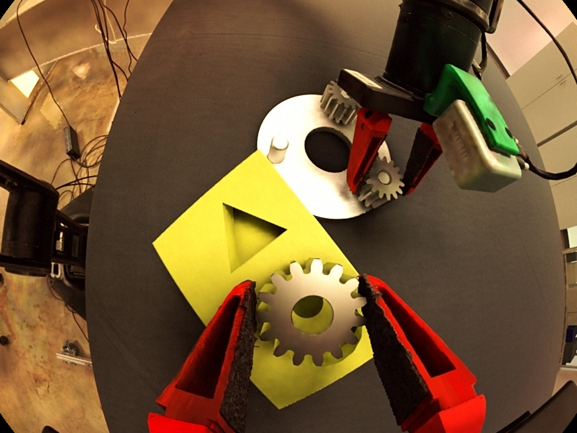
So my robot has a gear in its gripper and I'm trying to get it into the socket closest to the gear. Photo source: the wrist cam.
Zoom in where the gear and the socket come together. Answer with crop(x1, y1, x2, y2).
crop(150, 180, 390, 420)
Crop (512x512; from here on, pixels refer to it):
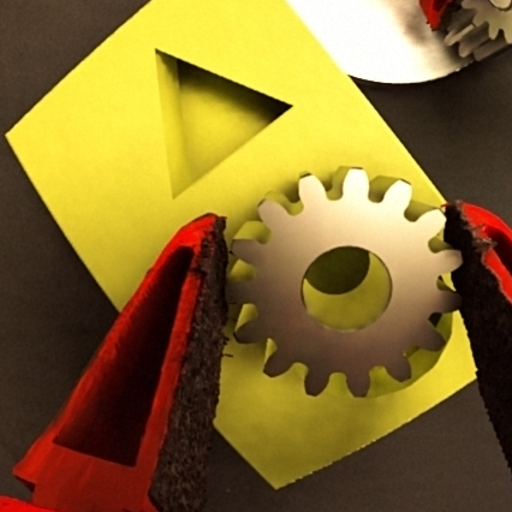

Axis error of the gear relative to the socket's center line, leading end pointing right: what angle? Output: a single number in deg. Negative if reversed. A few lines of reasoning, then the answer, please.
Leading end at (335, 261)
20 mm back along its center line: (344, 282)
If it were straight, that would be at (329, 291)
The difference has a component of 13.8 px right
At about 5.57 px/mm, that's 13.8 / 5.57 = 2.5 mm
Its back end leans asin(2.5 / 20) = 7° that way, so its leading end points left
Answer: -7

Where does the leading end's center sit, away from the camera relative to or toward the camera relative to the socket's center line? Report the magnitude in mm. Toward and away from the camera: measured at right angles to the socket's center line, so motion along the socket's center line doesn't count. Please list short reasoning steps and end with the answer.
Leading end at (335, 261), socket at (363, 322)
Gap along the axis ≈ 7.1 mm
Pushed straight in, it lands at (337, 253)
Its miss has a component of 67.9 px toward the camera
Scale that way ≈ 3.95 px/mm
Offset = 67.9 / 3.95 = 17.2 mm
Answer: Toward, 17.2 mm

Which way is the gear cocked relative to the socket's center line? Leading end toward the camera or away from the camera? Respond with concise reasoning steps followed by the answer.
If it were straight, the gear would be seen about 16° from end-on
It's seen about 12° from end-on
Its back end leans 16 - 12 = 4° toward the camera, so its leading end points away from the camera
Answer: Away

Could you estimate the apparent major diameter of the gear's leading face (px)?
192 px

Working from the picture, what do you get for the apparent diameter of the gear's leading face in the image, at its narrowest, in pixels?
183 px
